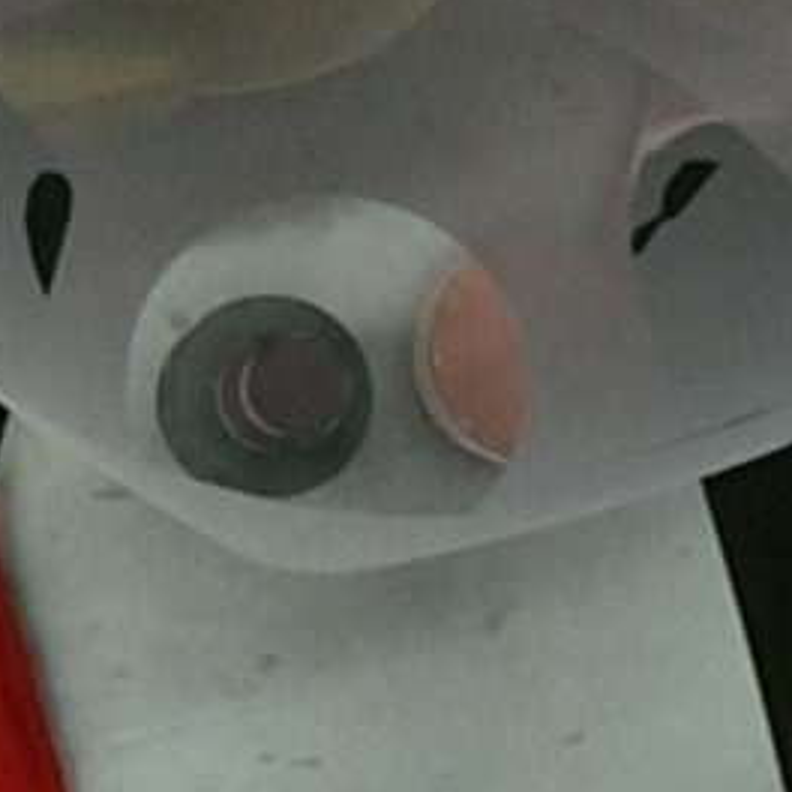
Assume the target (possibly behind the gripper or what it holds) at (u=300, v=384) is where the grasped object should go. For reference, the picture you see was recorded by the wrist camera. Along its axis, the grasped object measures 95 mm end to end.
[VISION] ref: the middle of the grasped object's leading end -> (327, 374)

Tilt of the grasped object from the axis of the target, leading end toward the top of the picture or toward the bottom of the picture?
down
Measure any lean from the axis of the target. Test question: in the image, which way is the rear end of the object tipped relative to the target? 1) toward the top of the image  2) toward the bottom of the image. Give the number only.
1
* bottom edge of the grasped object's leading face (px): (329, 573)
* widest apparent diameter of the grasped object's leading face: 398 px
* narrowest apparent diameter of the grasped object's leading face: 376 px
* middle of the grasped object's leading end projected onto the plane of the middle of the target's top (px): (301, 385)
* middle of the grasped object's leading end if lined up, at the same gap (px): (326, 373)
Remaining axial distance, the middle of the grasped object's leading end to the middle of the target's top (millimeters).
Unclear from nearly end-on: probably 16 to 31 mm. A look from the side would help.
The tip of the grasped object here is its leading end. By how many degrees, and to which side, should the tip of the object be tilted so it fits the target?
7° to the left
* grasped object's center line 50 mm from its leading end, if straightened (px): (442, 324)
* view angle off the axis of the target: 8°
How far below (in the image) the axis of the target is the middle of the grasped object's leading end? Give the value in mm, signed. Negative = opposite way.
0.1
